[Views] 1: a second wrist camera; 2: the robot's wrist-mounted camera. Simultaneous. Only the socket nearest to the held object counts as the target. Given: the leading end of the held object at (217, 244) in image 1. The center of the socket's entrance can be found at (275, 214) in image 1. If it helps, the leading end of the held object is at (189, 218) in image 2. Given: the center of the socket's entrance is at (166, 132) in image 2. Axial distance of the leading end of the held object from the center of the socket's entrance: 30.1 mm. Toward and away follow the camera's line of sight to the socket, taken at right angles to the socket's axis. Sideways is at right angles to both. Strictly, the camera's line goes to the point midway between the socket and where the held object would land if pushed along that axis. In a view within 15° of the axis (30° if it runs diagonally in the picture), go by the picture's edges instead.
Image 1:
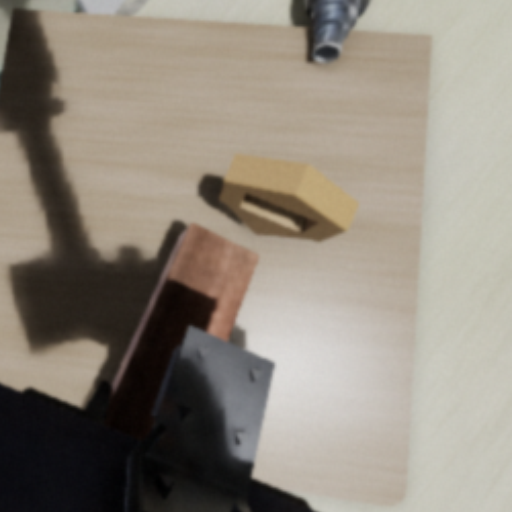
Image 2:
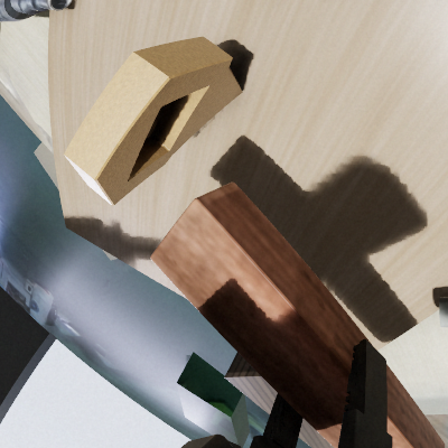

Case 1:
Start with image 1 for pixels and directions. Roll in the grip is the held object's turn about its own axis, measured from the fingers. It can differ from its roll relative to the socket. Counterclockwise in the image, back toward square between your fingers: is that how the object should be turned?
Yes

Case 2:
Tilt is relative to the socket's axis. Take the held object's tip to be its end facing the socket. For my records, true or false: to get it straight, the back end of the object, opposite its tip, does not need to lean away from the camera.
False

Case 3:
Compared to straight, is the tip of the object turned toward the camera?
No

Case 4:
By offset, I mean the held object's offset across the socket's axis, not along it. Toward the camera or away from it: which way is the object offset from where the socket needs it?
Toward

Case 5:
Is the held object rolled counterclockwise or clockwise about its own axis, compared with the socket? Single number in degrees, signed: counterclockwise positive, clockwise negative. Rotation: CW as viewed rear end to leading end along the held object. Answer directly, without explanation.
-12

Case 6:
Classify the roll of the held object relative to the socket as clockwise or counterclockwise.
Clockwise
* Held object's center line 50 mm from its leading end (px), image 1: (182, 329)
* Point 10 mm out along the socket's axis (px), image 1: (268, 230)
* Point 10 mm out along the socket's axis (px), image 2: (184, 147)
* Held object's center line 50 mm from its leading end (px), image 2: (266, 302)
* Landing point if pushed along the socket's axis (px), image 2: (139, 175)
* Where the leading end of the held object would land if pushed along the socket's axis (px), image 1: (239, 195)
